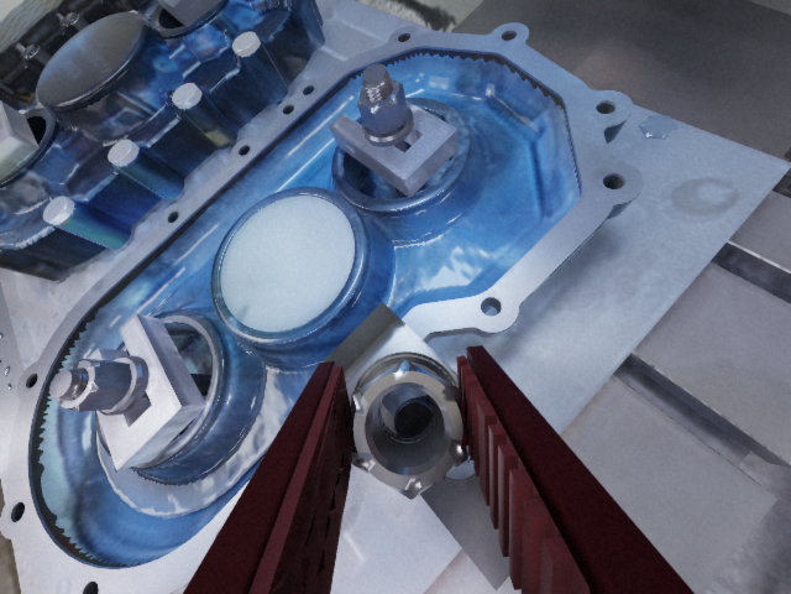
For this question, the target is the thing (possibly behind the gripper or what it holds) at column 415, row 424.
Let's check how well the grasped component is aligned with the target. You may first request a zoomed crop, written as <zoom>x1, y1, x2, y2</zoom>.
<zoom>290, 300, 480, 490</zoom>
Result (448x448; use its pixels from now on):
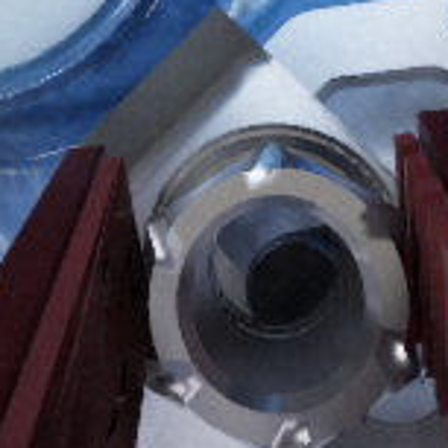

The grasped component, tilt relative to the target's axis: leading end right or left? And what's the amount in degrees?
left, 11°

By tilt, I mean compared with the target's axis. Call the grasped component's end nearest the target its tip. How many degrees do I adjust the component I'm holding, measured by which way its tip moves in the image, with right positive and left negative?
11°

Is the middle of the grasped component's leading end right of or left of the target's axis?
left

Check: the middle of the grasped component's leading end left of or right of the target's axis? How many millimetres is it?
left, 1.4 mm

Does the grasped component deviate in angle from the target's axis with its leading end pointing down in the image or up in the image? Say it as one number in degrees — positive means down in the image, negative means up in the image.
-5

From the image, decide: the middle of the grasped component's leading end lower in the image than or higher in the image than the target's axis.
higher

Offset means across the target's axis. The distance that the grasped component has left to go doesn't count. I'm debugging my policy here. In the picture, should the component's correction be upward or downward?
Downward
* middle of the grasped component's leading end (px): [275, 255]
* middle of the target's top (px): [295, 293]
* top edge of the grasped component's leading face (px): [273, 123]
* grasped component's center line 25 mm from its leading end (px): [277, 300]
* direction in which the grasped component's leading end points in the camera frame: [0.03, 0.23, 0.97]

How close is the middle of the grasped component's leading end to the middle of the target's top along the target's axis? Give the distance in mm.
Unclear from nearly end-on: probably 0 to 9 mm. A side view would settle it.
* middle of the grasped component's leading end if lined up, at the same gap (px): [287, 300]
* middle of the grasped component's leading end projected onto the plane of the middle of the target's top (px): [284, 252]
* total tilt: 12°
